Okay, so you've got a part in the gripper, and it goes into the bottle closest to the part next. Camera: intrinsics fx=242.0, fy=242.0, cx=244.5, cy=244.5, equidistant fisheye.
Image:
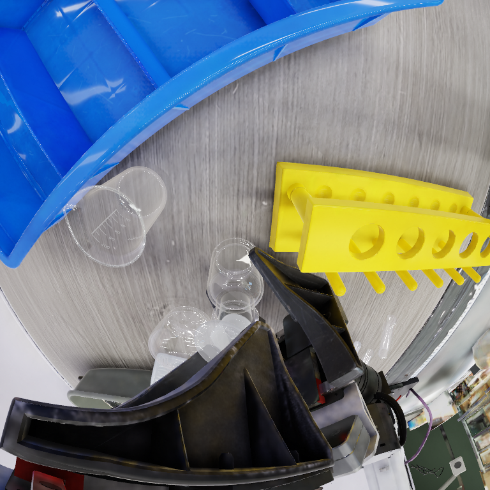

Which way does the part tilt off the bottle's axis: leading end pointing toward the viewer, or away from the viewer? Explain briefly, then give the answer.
Leading end at (237, 327)
10 mm back along its center line: (231, 337)
If it were straight, that would be at (237, 339)
The difference has a component of 1.7 px toward the viewer
At about 0.99 px/mm, that's 1.7 / 0.99 = 1.7 mm
Its rear end leans asin(1.7 / 10) = 10° that way, so its leading end points away from the viewer
Answer: away
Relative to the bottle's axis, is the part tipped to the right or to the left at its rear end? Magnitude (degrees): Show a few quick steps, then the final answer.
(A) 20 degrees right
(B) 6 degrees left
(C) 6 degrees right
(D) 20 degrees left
Leading end at (237, 327)
10 mm back along its center line: (231, 337)
If it were straight, that would be at (237, 339)
The difference has a component of 5.7 px to the left
At about 1.67 px/mm, that's 5.7 / 1.67 = 3.4 mm
Its rear end leans asin(3.4 / 10) = 20° that way, so its leading end points to the right
Answer: D
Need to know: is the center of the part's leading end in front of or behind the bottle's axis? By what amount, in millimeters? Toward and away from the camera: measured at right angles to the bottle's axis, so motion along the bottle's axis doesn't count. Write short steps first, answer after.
Leading end at (237, 327), bottle at (235, 320)
Gap along the axis ≈ 12.3 mm
Pushed straight in, it lands at (237, 313)
Its miss has a component of 7.5 px toward the viewer
Scale that way ≈ 0.98 px/mm
Offset = 7.5 / 0.98 = 7.7 mm
Answer: 7.7 mm in front
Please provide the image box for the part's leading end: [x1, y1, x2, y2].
[221, 313, 253, 340]
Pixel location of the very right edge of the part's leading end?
(253, 330)
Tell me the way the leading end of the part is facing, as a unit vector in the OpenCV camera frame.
[0.31, -0.32, 0.89]
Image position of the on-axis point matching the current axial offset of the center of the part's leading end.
(235, 334)
